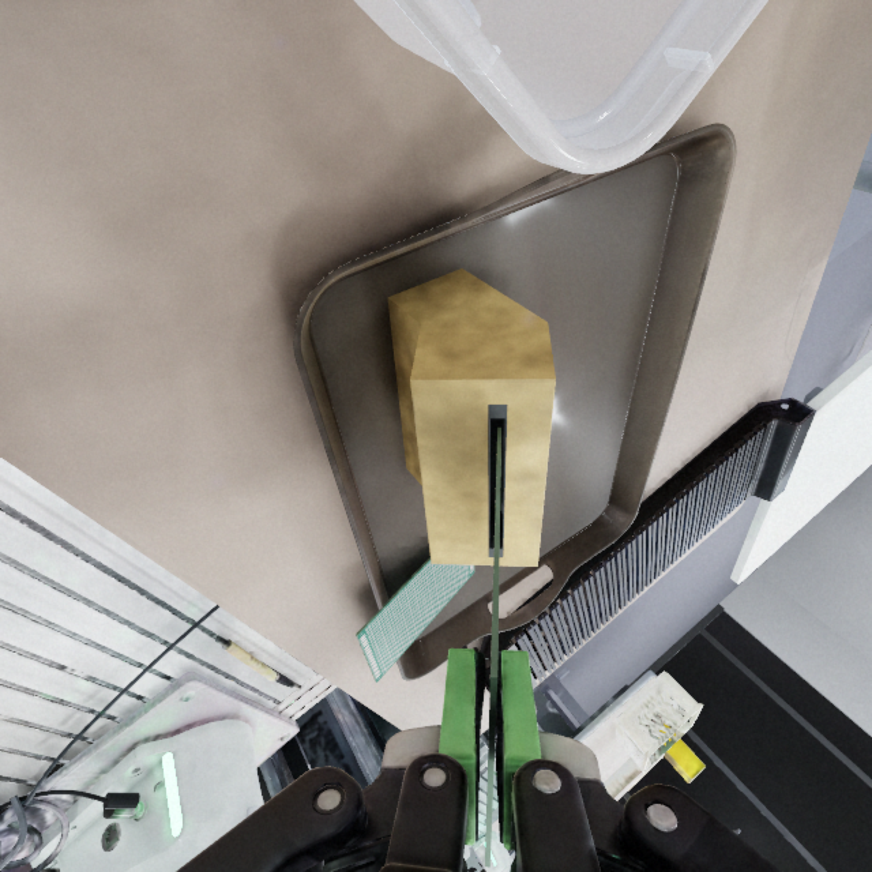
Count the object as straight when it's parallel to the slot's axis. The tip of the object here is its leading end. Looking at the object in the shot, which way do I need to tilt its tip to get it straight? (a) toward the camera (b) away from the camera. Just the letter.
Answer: a
